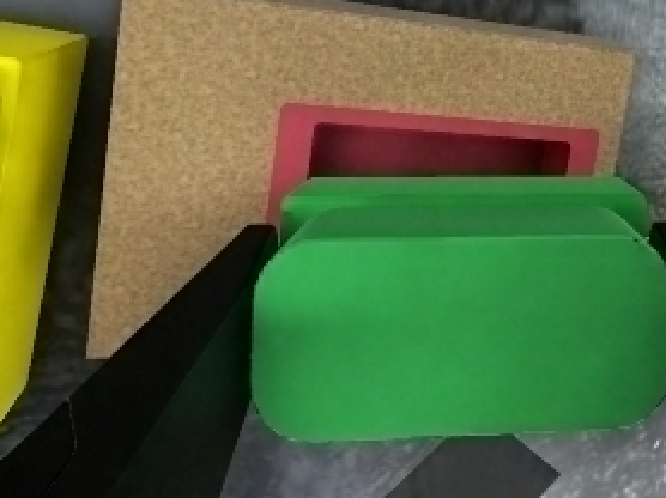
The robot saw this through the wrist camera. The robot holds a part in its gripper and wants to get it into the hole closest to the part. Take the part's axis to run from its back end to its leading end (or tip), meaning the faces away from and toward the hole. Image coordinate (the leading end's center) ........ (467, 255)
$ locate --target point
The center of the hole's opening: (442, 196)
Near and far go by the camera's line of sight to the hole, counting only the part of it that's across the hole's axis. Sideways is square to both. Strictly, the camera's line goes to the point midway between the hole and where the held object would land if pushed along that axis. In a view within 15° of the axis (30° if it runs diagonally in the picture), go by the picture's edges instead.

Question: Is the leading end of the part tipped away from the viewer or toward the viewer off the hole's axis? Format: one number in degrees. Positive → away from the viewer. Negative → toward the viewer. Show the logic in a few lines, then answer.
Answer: Leading end at (467, 255)
30 mm back along its center line: (468, 314)
If it were straight, that would be at (509, 343)
The difference has a component of 41.4 px toward the viewer
At about 5.54 px/mm, that's 41.4 / 5.54 = 7.5 mm
Its back end leans asin(7.5 / 30) = 14° that way, so its leading end points away from the viewer
=> +14
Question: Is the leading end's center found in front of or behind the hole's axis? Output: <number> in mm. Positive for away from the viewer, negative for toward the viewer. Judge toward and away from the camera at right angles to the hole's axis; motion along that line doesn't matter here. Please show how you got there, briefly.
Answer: Leading end at (467, 255), hole at (442, 196)
Gap along the axis ≈ 32.1 mm
Pushed straight in, it lands at (438, 196)
Its miss has a component of 2.1 px toward the viewer
Scale that way ≈ 3.68 px/mm
Offset = 2.1 / 3.68 = 0.6 mm
=> -0.6
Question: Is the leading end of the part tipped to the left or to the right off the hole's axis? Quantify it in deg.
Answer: 7 degrees right
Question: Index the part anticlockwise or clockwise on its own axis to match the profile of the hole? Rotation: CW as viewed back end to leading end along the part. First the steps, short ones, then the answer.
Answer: Across its leading end, its midline runs from (304, 257) to (621, 253)
Matched to the hole, that would run from (306, 238) to (620, 271)
So it's rolled about 7° anticlockwise
=> Clockwise
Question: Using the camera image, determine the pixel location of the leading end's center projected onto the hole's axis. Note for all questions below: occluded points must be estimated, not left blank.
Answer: (471, 255)
